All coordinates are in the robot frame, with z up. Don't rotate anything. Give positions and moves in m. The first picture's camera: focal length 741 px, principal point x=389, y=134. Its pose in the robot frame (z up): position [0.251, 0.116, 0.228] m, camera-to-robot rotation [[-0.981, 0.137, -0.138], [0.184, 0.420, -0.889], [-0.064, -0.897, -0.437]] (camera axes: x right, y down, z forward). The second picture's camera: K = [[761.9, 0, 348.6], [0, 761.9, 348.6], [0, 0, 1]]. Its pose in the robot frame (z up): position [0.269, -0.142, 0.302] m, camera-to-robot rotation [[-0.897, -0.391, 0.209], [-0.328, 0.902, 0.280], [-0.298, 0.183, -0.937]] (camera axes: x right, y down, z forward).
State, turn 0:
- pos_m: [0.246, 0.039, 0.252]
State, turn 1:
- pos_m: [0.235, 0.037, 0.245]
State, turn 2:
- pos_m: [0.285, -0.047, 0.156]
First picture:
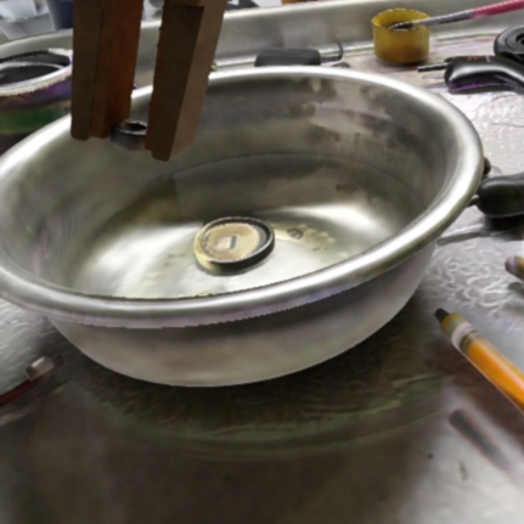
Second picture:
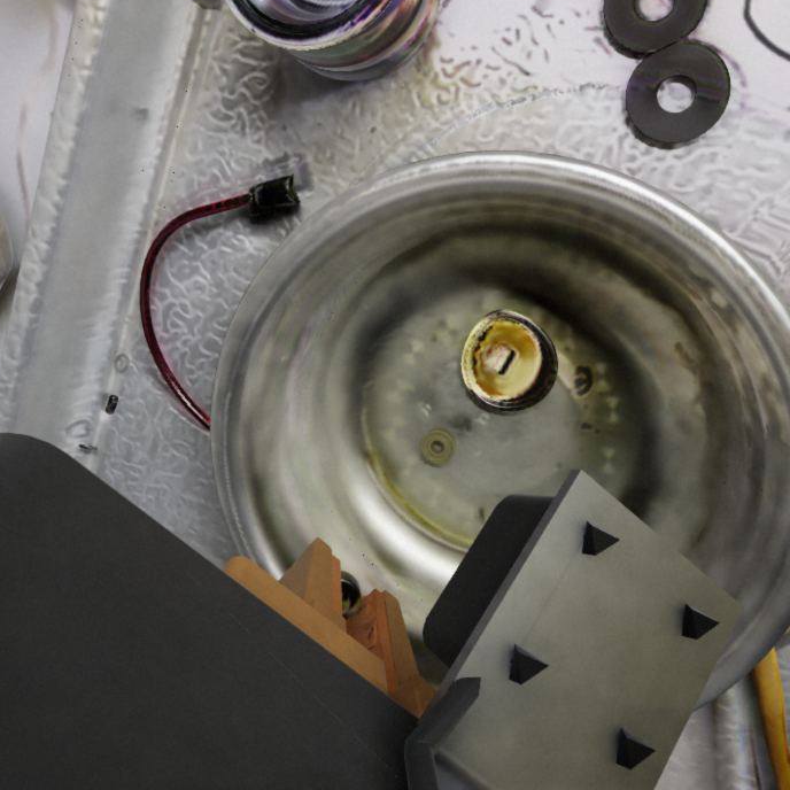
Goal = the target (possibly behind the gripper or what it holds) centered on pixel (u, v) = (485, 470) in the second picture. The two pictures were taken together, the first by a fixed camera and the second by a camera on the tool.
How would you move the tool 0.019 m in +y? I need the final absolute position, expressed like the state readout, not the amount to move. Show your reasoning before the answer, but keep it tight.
Now at [0.285, -0.047, 0.156]
Move by [0.000, 0.019, 0.000]
x: 0.285 + 0.000 = 0.285
y: -0.047 + 0.019 = -0.028
z: 0.156 + 0.000 = 0.156
=> [0.285, -0.028, 0.156]
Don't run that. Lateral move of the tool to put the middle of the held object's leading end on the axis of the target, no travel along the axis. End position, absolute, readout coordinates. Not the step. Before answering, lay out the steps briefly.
Now at [0.285, -0.047, 0.156]
Move by [-0.019, -0.032, 0.000]
x: 0.285 - 0.019 = 0.266
y: -0.047 - 0.032 = -0.079
z: 0.156 + 0.000 = 0.156
=> [0.266, -0.079, 0.156]
